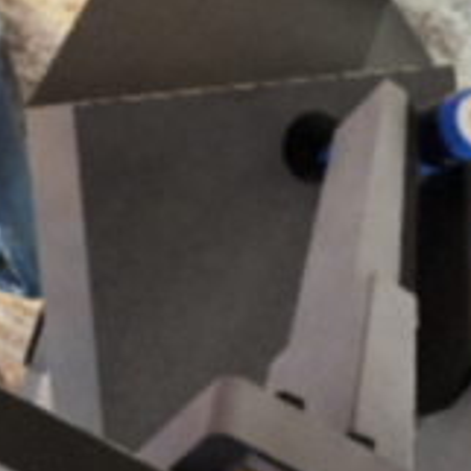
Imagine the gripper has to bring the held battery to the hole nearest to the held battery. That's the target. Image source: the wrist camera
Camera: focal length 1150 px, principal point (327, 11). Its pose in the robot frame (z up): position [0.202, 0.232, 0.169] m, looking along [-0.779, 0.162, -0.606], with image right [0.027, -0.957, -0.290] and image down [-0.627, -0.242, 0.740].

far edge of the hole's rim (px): (348, 149)
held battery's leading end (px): (341, 170)

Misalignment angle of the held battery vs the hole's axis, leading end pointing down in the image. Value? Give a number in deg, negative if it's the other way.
12
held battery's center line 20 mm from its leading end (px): (401, 149)

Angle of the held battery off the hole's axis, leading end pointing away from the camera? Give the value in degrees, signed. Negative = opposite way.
-2

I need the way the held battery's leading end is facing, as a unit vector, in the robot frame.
[-0.84, 0.52, -0.15]
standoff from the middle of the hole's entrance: 4.1 mm

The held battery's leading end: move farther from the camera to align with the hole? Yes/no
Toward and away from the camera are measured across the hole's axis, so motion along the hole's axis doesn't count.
no

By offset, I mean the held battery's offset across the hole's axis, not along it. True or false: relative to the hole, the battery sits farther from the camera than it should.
True
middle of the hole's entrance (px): (316, 148)
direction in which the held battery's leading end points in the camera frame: [-0.48, 0.29, 0.83]
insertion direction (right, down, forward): [-0.44, 0.09, 0.89]

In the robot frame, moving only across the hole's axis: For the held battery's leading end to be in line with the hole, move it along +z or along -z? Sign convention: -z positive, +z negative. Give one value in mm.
1.7
